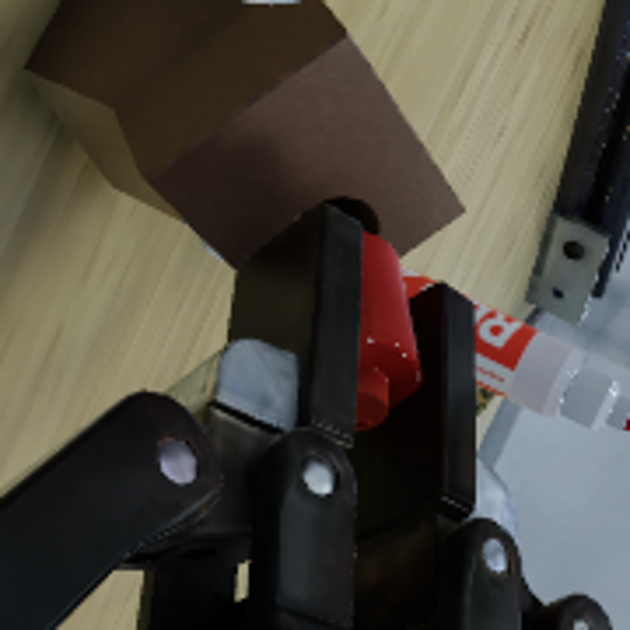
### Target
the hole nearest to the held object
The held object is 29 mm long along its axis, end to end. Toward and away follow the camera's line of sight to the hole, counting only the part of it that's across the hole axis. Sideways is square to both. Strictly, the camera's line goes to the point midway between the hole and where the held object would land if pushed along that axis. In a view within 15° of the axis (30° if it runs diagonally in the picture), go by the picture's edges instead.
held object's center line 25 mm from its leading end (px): [356, 392]
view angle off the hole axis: 46°
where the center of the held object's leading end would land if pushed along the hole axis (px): [328, 230]
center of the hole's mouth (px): [329, 242]
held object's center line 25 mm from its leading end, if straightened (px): [419, 381]
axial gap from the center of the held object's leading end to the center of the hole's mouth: 9.1 mm
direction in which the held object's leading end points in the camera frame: [-0.04, -0.70, 0.71]
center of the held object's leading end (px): [350, 266]
